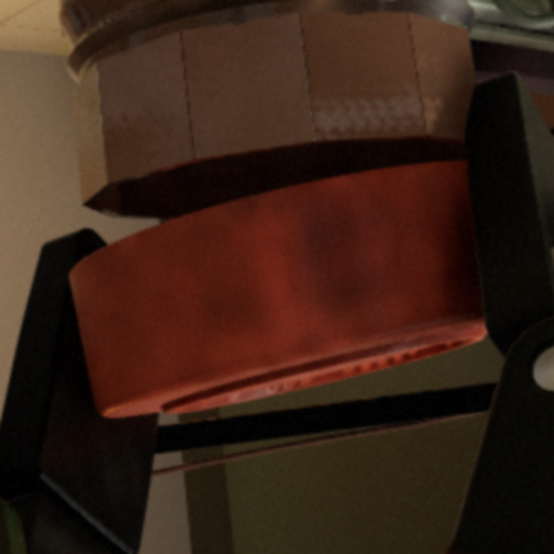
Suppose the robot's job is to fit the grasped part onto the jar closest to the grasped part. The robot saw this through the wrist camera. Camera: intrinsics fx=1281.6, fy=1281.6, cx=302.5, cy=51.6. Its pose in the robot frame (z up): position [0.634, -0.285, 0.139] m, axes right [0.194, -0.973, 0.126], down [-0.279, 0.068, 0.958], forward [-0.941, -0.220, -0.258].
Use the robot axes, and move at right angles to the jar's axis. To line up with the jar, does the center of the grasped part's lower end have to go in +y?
Yes
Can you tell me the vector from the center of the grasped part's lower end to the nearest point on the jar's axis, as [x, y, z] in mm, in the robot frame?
[3.7, 0.7, 0.0]
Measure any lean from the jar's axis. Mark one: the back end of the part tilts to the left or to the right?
right
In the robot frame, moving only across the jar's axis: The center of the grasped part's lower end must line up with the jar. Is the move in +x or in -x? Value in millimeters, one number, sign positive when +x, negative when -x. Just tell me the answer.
+3.7
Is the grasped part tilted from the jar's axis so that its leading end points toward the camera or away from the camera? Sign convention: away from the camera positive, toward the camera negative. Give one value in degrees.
+2
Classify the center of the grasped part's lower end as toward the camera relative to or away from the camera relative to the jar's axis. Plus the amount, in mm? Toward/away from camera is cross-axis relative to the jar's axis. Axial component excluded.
Away, 3.8 mm
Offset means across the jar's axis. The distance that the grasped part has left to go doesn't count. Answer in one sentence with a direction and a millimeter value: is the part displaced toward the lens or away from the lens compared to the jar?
It is displaced 3.8 mm away from the lens.
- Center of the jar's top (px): (289, 183)
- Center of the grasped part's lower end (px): (294, 227)
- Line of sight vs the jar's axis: 81 degrees
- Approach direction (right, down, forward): [-0.13, -0.96, 0.26]
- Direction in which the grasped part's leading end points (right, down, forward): [-0.23, -0.93, 0.28]
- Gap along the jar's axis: 5.0 mm
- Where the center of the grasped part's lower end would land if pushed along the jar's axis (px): (289, 188)
